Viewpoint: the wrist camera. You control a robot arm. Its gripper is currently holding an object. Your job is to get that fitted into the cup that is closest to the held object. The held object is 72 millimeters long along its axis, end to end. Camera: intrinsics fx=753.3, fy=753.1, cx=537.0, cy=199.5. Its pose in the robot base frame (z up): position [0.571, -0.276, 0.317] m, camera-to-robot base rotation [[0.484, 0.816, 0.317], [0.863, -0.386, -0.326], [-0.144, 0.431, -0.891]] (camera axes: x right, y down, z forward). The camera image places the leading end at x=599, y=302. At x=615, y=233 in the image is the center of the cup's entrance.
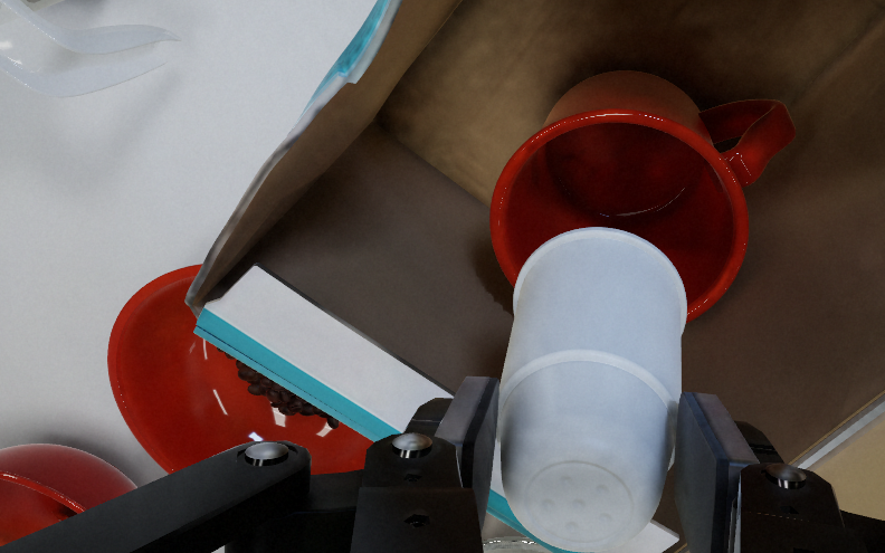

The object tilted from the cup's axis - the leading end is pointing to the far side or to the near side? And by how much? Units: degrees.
Far side, 4°
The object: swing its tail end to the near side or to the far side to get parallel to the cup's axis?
Far side
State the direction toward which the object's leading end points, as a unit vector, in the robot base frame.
[0.05, -0.04, -1.00]
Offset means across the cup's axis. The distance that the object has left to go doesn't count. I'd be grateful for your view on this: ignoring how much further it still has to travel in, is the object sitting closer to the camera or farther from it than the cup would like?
closer
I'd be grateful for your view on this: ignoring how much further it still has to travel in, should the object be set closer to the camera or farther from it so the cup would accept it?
farther
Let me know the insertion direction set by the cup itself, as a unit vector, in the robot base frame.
[0.00, 0.00, -1.00]
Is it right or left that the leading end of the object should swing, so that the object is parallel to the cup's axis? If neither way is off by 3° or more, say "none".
none
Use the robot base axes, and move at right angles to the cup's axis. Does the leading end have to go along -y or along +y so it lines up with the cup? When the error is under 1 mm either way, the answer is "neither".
-y
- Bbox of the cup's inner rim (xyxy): [499, 122, 736, 331]
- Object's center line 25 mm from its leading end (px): x=593, y=355
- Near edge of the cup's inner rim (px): x=629, y=122
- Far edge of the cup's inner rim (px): x=604, y=330
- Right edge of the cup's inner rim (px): x=735, y=248
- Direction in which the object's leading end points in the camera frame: [0.13, -0.37, 0.92]
